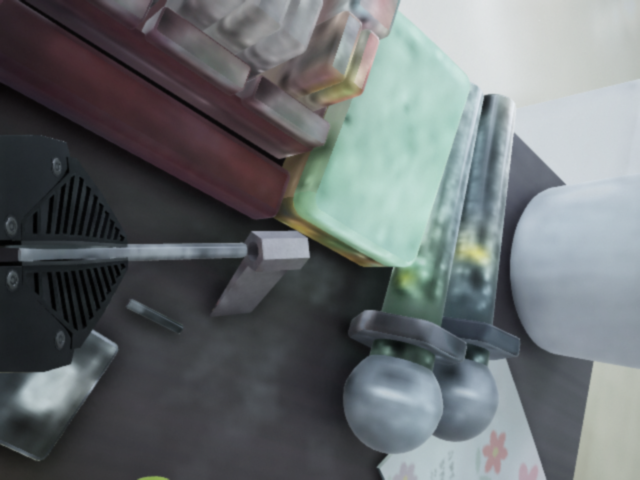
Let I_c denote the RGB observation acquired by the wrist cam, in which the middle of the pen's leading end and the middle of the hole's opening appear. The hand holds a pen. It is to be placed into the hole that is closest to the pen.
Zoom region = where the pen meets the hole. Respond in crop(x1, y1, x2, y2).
crop(160, 210, 270, 320)
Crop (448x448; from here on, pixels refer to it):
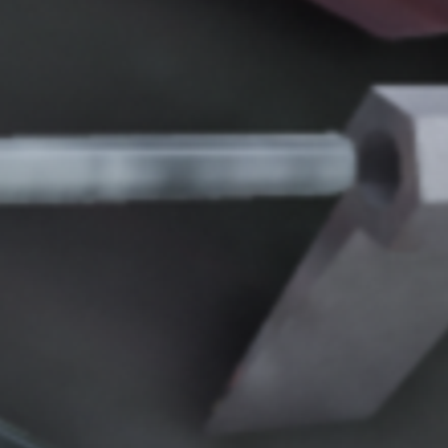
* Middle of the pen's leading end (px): (343, 163)
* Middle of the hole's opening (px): (378, 168)
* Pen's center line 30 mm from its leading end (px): (88, 169)
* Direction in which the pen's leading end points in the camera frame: [0.77, -0.01, 0.64]
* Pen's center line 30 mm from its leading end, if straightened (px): (87, 171)
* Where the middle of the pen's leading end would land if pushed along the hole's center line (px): (363, 162)

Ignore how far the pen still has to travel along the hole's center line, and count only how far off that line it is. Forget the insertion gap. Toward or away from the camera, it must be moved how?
Toward the camera

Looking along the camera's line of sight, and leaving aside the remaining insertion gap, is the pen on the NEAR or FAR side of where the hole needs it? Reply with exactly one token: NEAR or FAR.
FAR

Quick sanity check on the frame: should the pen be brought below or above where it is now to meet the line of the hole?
Below
